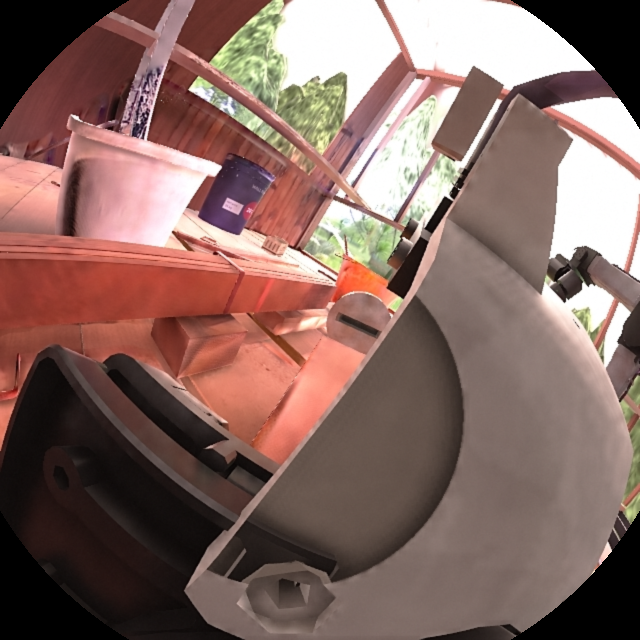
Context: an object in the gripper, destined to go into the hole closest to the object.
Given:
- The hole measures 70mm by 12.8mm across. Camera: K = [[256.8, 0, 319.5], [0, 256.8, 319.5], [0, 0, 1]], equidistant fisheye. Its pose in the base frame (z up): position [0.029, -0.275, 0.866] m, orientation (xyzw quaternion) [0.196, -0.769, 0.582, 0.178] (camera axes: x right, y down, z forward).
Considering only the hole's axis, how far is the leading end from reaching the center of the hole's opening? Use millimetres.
Unclear when looking along the axis: roughly 152 to 196 mm. A side view would settle it.
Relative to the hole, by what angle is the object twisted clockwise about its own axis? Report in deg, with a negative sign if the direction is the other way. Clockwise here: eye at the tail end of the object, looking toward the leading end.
1
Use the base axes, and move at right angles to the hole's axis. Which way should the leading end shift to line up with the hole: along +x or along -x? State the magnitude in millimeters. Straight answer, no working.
-x, 9 mm
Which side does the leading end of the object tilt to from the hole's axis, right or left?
Right
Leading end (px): [351, 353]
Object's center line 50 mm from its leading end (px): [345, 376]
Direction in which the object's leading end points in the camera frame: [0.21, -0.26, 0.94]
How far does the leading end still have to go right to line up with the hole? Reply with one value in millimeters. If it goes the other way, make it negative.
5
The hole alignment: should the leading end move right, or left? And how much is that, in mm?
Right, 5 mm
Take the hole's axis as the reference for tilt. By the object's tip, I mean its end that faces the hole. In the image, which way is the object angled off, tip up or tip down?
Tip up
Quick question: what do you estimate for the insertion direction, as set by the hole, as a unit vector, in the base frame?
[-0.08, -1.00, 0.00]
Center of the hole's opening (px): [359, 326]
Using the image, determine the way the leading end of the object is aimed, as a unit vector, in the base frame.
[-0.09, -0.99, 0.07]
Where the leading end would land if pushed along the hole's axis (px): [356, 319]
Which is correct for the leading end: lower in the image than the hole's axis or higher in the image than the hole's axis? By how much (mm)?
Higher, 10 mm
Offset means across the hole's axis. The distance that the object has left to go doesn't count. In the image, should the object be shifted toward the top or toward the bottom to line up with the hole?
Toward the bottom
